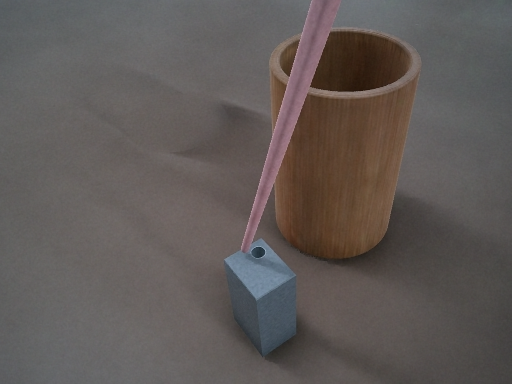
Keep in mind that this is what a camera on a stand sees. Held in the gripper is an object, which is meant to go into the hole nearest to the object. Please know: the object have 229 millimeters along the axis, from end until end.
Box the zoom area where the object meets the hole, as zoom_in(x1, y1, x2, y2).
zoom_in(190, 180, 290, 280)
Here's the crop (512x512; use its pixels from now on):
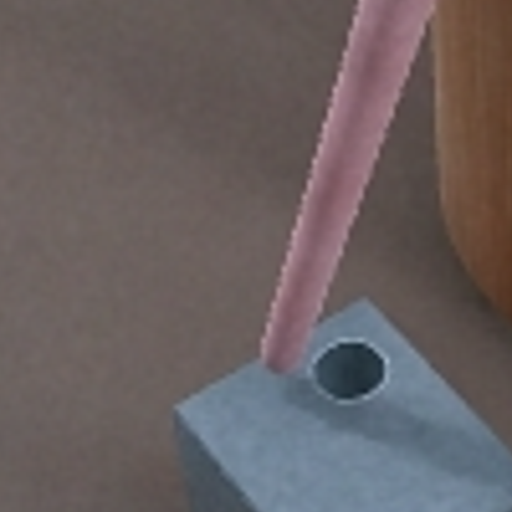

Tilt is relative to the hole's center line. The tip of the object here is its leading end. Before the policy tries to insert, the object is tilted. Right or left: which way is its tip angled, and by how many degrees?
Left, 14 degrees

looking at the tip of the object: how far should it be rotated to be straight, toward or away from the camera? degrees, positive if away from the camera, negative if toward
-8°

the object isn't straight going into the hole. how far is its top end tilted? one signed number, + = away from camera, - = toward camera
-8°
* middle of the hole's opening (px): (349, 370)
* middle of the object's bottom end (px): (277, 365)
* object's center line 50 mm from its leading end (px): (378, 55)
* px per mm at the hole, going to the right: 9.8
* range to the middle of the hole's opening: 23.2 cm
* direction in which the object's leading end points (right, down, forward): [-0.19, 0.63, 0.76]
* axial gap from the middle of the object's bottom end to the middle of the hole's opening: 3 mm
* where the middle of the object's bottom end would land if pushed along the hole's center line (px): (279, 384)
